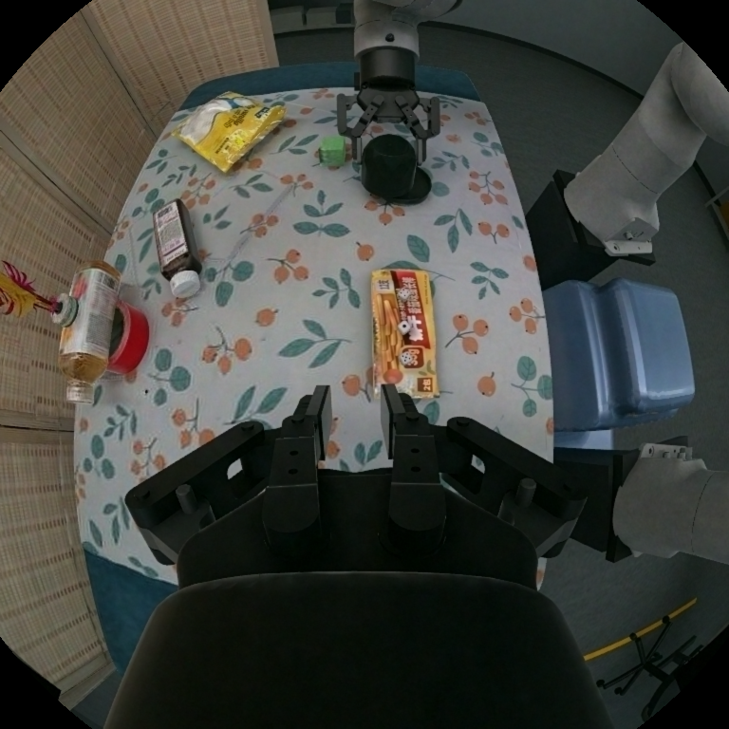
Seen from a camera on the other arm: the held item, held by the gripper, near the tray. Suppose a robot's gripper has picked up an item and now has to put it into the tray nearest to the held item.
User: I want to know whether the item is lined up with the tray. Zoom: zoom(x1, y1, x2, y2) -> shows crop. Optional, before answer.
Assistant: zoom(340, 90, 500, 250)
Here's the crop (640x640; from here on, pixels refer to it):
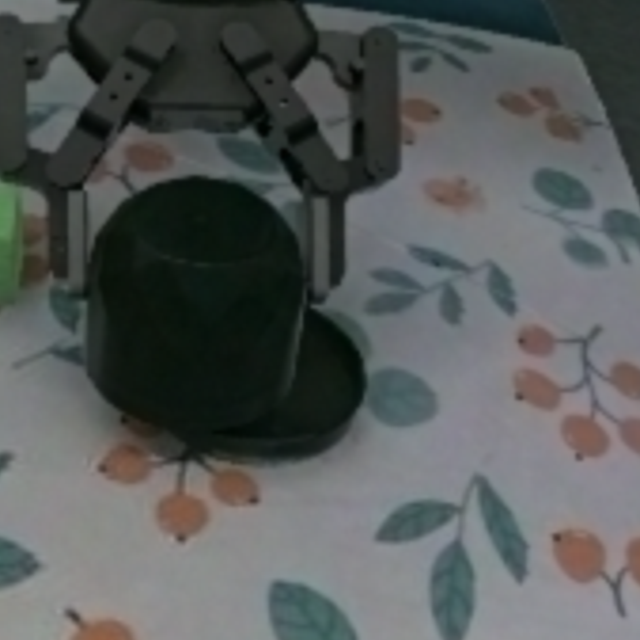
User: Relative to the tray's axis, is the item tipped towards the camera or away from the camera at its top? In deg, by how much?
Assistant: 2° towards
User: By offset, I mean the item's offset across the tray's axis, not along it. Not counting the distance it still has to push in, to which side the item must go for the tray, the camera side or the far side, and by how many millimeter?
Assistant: To the far side, 10 mm.
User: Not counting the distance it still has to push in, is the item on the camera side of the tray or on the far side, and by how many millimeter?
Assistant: On the camera side, 10 mm.
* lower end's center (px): [189, 354]
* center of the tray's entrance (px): [255, 362]
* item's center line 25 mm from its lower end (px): [194, 307]
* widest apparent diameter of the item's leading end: 213 px
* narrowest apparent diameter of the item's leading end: 146 px
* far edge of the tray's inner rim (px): [263, 295]
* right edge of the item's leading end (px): [295, 370]
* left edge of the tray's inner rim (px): [148, 347]
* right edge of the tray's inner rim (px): [361, 380]
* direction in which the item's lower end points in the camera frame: [-0.01, 0.16, 0.99]
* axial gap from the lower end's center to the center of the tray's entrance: 9 mm
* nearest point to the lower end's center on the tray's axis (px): [258, 346]
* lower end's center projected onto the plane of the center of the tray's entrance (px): [187, 370]
